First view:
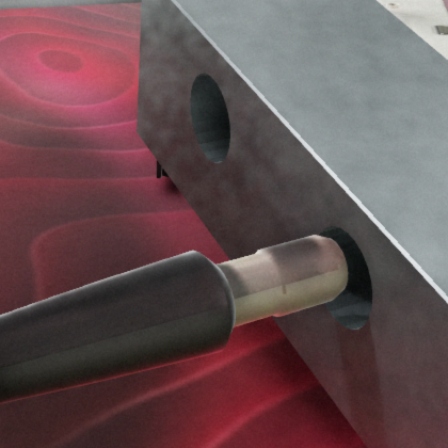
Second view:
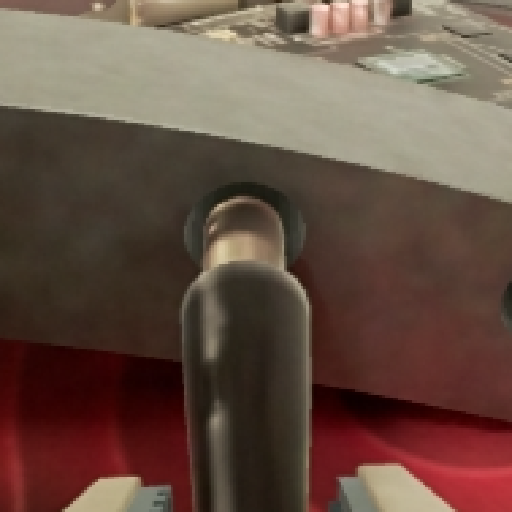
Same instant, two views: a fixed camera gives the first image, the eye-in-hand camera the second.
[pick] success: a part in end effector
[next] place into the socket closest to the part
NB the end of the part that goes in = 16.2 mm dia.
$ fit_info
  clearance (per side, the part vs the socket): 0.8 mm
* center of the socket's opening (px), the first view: x=341, y=278
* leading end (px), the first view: x=332, y=265
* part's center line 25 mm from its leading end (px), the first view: x=195, y=303
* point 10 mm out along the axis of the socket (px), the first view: x=290, y=292
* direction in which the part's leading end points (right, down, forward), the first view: [0.88, -0.25, 0.41]
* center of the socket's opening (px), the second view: x=244, y=235
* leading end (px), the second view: x=243, y=224
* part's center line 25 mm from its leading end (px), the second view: x=243, y=320
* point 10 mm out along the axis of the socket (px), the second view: x=244, y=269
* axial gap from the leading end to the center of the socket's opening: 0.002 m
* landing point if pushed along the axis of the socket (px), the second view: x=243, y=218
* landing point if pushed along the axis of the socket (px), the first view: x=342, y=262

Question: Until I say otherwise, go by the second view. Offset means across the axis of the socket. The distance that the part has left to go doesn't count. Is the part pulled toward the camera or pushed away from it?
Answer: pulled

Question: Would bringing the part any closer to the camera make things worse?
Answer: Yes

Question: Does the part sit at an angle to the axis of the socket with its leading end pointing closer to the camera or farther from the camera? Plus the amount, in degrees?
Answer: 0.1° closer

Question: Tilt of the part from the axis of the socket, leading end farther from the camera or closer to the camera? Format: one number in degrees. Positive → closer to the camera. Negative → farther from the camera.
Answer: 0.1

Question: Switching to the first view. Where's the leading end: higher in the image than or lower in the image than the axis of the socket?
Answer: higher
